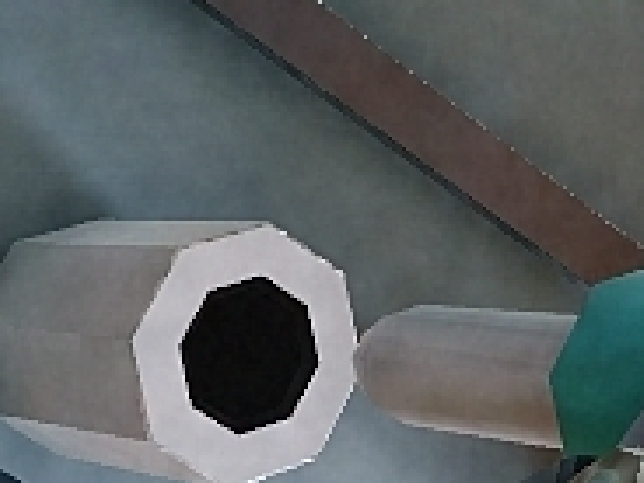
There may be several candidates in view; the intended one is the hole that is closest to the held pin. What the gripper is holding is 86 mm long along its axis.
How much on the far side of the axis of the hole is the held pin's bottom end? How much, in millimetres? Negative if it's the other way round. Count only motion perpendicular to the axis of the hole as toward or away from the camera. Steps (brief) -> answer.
Leading end at (379, 360), hole at (250, 354)
Gap along the axis ≈ 15.3 mm
Pushed straight in, it lands at (288, 351)
Its miss has a component of 37.4 px away from the camera
Scale that way ≈ 9.86 px/mm
Offset = 37.4 / 9.86 = 3.8 mm
Answer: 3.8
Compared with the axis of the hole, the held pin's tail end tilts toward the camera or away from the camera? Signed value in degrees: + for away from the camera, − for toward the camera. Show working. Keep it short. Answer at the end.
If it were straight, the held pin would be seen about 32° from end-on
It's seen about 28° from end-on
Its tail end leans 32 - 28 = 4° toward the camera, so its leading end points away from the camera
Answer: -4
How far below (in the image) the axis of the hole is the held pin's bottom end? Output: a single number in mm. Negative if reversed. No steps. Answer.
-0.6
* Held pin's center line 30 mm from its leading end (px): (573, 381)
